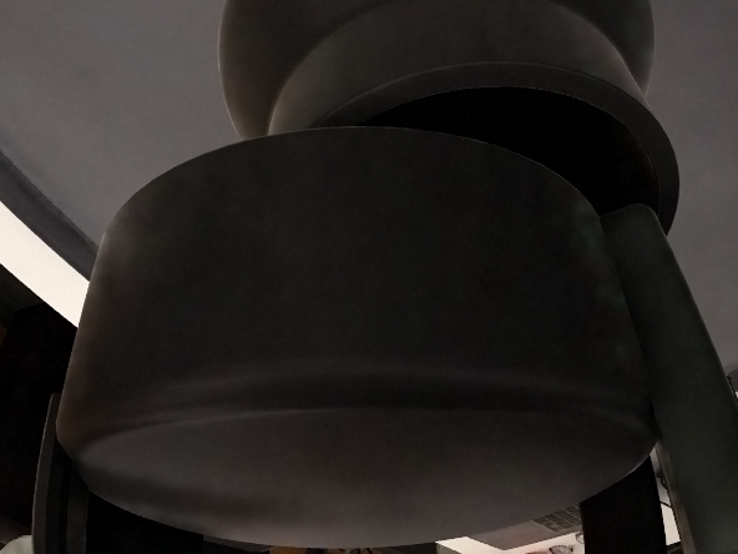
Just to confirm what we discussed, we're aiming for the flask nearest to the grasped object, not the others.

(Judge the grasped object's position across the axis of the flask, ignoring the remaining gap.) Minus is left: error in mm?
-14.6 mm
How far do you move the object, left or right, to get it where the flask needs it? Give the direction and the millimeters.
14.6 mm right
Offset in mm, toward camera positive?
-3.2 mm
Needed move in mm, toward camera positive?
3.2 mm
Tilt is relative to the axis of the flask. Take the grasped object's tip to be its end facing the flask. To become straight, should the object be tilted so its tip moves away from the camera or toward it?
It should be tilted so its tip moves away from the camera.
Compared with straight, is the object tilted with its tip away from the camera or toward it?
It's tilted with its tip toward the camera.
